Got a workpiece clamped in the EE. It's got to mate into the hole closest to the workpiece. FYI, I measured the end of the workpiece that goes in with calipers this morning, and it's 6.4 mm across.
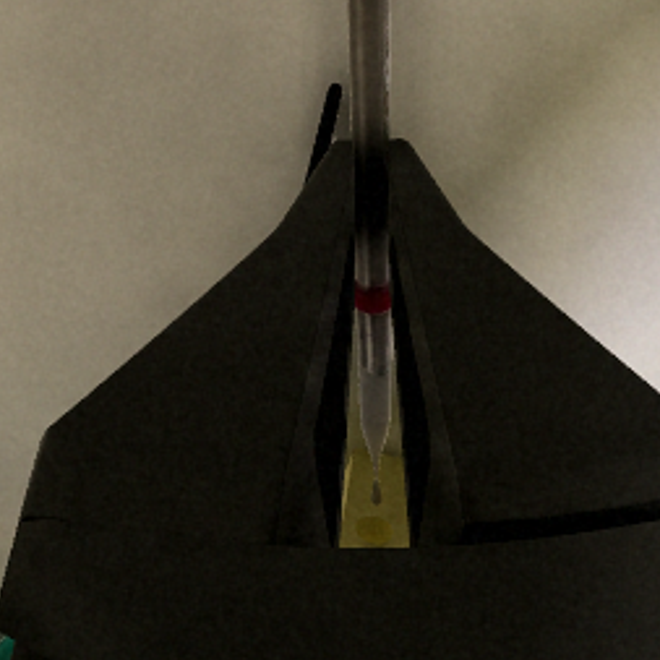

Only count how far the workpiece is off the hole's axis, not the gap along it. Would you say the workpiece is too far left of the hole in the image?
Yes
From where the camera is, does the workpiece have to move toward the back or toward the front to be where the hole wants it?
front
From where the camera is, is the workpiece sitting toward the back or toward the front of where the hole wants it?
back
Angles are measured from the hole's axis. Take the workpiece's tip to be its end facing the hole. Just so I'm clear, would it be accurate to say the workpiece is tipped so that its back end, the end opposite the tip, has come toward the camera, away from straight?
Yes
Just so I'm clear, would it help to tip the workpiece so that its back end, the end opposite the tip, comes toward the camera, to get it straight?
No
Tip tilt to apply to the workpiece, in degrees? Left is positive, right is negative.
+12°
